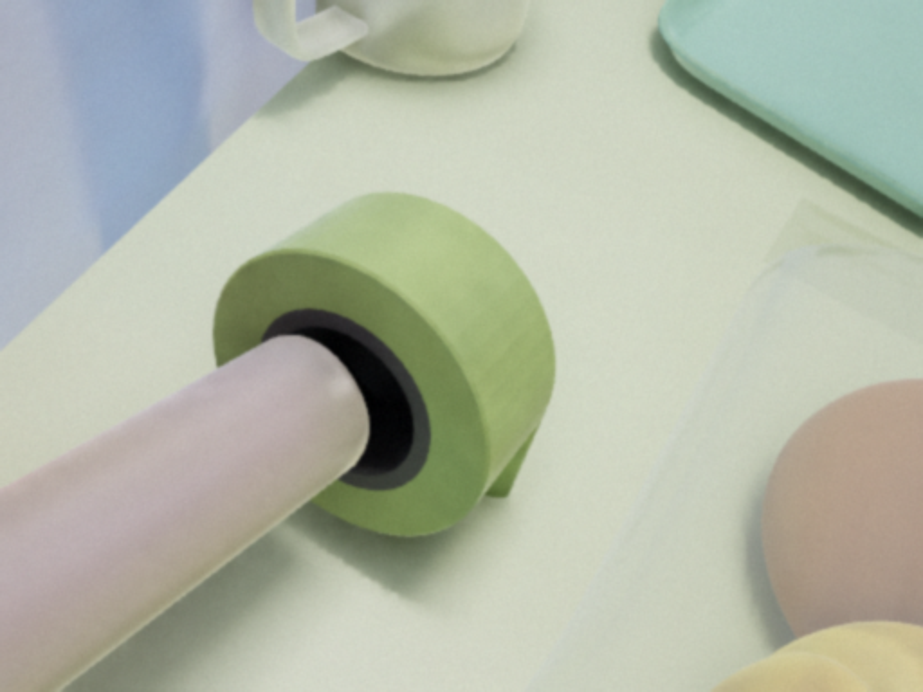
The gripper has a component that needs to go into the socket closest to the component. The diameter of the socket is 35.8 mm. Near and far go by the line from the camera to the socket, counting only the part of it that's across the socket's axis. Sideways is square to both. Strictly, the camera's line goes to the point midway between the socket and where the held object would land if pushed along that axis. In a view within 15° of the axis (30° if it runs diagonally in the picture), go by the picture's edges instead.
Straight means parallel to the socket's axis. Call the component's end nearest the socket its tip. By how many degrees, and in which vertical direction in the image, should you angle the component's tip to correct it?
6.4° up
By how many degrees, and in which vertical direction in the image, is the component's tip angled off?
6.4° down
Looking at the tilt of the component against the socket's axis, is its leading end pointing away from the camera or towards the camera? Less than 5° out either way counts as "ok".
ok
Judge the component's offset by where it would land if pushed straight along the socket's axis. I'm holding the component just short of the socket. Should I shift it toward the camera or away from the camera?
I should shift it toward the camera.
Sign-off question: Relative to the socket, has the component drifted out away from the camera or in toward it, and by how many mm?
Out away from the camera, 1.0 mm
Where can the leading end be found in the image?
(318, 399)
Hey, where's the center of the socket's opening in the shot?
(340, 404)
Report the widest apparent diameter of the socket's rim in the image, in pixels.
172 px
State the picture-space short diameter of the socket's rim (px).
111 px
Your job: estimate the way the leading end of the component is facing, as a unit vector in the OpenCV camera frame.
[0.57, -0.41, 0.71]
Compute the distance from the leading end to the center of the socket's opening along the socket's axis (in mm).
2.8 mm
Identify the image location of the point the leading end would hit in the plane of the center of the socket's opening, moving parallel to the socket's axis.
(326, 392)
